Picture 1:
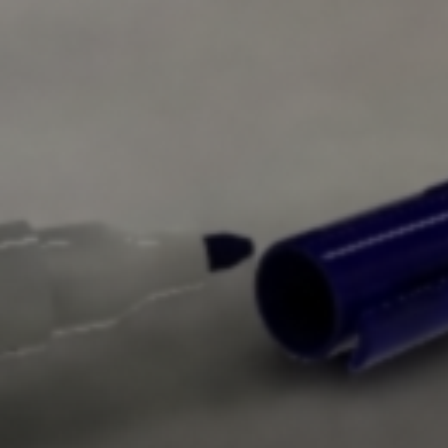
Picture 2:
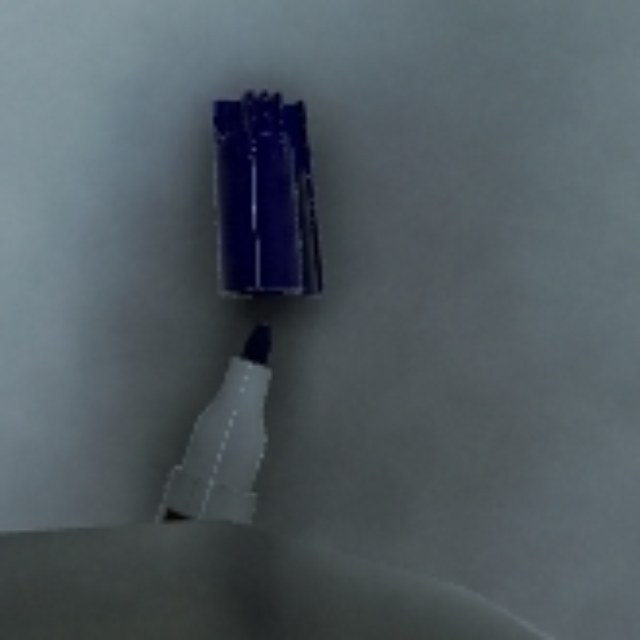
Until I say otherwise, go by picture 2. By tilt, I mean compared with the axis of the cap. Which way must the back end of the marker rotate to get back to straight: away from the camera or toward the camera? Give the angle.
Away from the camera, 3°
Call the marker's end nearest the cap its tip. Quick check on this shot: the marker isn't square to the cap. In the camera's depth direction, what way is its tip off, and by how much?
Away from the camera, 3°
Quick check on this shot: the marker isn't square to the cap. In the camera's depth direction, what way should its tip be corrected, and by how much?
Toward the camera, 3°
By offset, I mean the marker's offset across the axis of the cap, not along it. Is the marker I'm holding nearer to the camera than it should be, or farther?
It's nearer than it should be.
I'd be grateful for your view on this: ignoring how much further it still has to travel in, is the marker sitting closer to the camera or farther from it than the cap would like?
closer
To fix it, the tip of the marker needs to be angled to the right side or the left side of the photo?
It needs to be angled to the left side.
